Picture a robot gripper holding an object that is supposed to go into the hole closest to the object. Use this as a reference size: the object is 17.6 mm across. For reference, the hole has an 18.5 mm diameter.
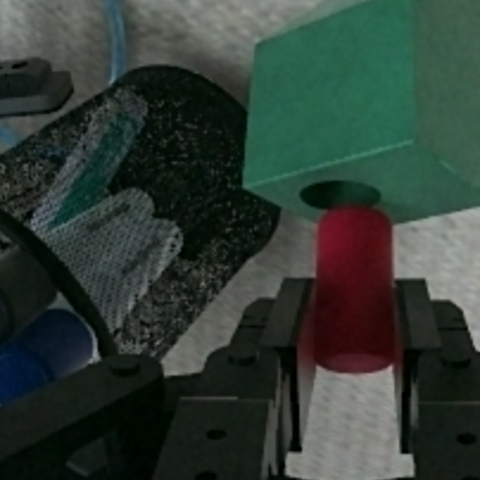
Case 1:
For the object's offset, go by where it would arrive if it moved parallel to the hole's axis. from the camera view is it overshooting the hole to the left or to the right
to the right

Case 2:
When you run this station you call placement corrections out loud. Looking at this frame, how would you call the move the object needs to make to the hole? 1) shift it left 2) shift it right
1

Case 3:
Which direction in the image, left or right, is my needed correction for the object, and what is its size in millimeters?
Left, 3 mm

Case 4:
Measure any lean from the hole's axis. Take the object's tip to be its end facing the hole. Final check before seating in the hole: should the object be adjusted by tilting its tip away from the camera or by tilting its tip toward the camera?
It should be adjusted by tilting its tip 10° toward the camera.

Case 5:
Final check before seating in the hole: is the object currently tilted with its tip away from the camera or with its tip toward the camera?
It is tilted with its tip 10° away from the camera.

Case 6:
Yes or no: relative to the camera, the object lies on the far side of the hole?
Yes

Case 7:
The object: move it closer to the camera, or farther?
Closer

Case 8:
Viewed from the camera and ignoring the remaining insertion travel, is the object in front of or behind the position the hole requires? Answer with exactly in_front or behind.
behind
